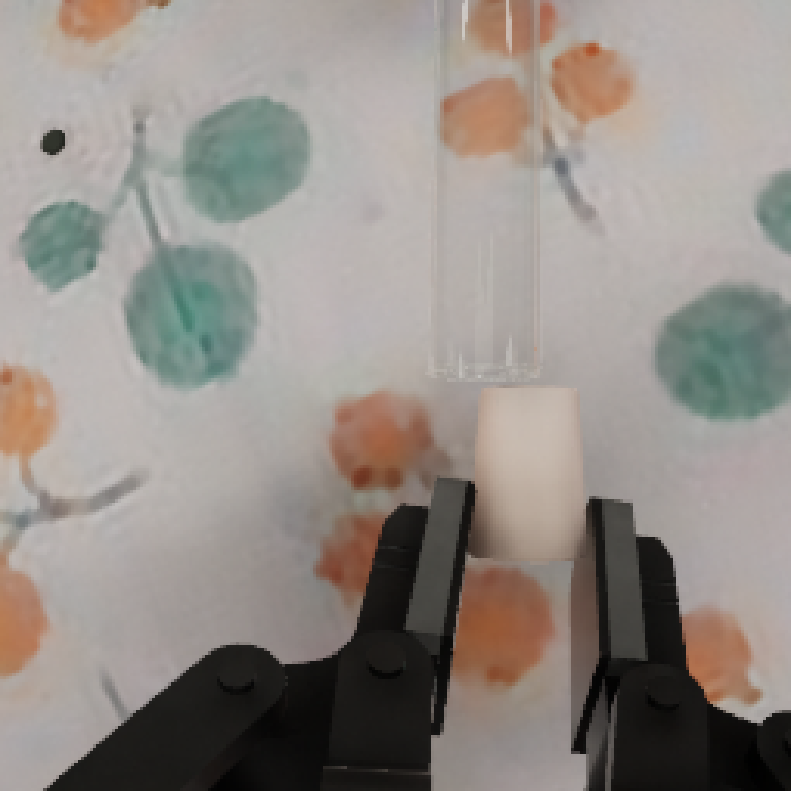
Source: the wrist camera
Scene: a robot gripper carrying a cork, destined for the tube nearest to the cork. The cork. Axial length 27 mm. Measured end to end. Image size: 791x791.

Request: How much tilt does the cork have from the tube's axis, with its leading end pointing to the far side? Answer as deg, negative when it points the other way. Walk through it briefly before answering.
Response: If it were straight, the cork would be seen about 84° from end-on
It's seen about 87° from end-on
Its rear end leans 87 - 84 = 3° to the far side, so its leading end points to the near side
=> -3
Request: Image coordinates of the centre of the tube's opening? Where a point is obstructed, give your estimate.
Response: (484, 375)
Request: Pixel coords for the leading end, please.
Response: (529, 388)
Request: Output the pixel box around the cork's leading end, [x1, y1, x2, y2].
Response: [479, 385, 579, 391]
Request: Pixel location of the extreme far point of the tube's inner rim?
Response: (485, 380)
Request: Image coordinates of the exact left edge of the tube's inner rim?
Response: (433, 375)
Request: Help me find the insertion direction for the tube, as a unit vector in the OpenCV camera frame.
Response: [0.00, -1.00, -0.03]
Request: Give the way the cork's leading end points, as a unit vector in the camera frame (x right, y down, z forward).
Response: [0.01, -1.00, -0.07]
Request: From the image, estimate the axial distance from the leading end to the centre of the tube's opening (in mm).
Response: 3.3 mm
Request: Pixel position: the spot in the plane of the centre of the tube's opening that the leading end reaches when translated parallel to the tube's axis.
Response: (529, 368)
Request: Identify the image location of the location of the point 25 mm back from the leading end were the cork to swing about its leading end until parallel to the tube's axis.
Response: (528, 544)
